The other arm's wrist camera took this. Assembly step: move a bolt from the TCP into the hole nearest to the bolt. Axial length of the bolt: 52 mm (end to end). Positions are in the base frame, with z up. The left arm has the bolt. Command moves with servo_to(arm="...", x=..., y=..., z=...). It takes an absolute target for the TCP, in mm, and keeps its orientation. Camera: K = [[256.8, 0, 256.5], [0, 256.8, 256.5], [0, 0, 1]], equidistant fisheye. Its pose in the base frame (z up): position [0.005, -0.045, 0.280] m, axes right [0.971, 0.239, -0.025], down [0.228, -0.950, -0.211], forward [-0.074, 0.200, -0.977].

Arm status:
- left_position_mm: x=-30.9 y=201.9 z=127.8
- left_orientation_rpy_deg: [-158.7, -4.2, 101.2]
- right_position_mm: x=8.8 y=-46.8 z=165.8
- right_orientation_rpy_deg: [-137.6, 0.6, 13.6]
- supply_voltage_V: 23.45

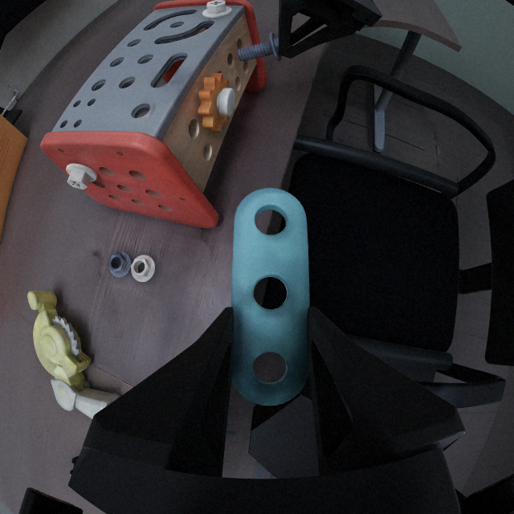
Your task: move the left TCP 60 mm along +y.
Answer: servo_to(arm="left", x=-30.9, y=261.9, z=127.8)
